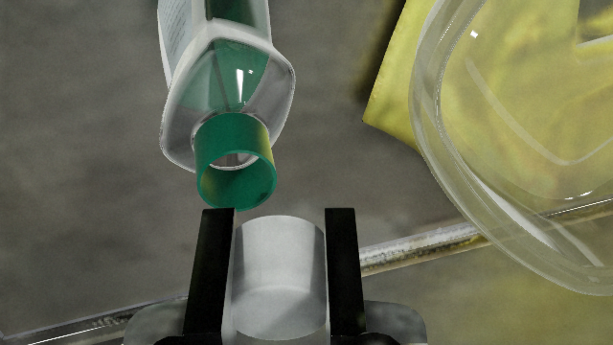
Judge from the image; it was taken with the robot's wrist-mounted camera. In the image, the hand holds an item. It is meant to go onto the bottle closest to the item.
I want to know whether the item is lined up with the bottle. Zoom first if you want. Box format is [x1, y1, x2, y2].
[140, 90, 390, 340]
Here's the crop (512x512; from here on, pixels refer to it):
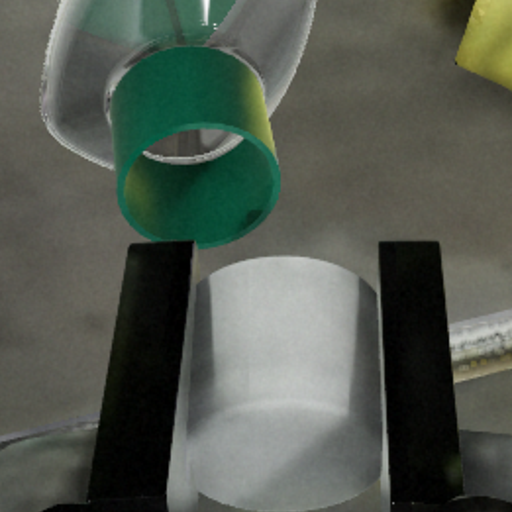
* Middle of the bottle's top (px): (199, 188)
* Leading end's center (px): (282, 317)
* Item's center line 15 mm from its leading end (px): (283, 432)
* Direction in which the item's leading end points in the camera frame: [-0.03, -0.75, 0.66]
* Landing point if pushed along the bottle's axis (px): (258, 194)
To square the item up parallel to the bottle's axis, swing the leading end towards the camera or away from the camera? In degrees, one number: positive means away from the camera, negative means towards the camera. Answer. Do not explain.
9
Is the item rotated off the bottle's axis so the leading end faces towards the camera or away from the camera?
Towards
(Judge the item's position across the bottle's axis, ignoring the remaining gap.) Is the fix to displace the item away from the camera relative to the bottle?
No
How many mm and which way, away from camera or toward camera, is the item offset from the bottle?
3 mm away from the camera.
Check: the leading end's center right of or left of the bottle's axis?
Right
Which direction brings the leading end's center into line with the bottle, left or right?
Left
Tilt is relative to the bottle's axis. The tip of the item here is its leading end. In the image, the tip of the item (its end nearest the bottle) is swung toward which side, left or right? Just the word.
right
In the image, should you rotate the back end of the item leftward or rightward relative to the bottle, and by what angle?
Rightward, 8°
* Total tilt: 12 degrees
